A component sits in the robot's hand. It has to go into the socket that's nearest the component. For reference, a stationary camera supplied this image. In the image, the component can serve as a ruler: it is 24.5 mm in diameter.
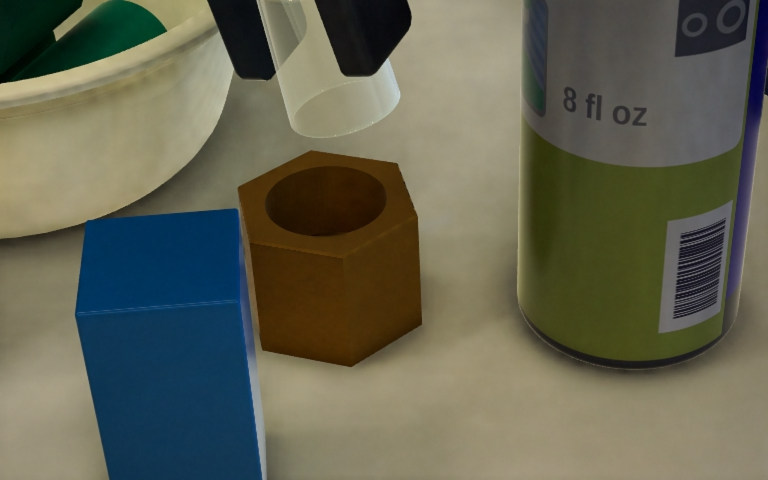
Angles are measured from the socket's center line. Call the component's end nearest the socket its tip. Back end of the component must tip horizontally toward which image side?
Right
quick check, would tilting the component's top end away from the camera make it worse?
yes
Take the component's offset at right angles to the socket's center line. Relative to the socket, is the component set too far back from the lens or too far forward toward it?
Too far forward toward the lens, 2.5 mm.
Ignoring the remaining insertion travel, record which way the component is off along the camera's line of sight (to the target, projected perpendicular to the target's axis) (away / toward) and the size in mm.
Toward, 2.5 mm
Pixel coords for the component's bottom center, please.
(345, 108)
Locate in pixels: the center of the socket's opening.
(325, 200)
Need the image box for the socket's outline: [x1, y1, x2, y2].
[264, 166, 387, 236]
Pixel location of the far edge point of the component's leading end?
(343, 83)
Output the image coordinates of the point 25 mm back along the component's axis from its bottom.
(313, 3)
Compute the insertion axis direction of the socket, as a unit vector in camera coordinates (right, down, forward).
[0.04, 0.81, 0.59]
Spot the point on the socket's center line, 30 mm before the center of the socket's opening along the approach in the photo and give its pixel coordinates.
(316, 85)
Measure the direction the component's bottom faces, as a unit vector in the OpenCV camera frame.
[0.25, 0.82, 0.51]
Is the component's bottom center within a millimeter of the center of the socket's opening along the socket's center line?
no
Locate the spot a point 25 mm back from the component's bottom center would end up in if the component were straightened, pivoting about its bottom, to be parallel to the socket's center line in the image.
(337, 4)
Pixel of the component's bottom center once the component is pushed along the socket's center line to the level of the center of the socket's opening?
(351, 204)
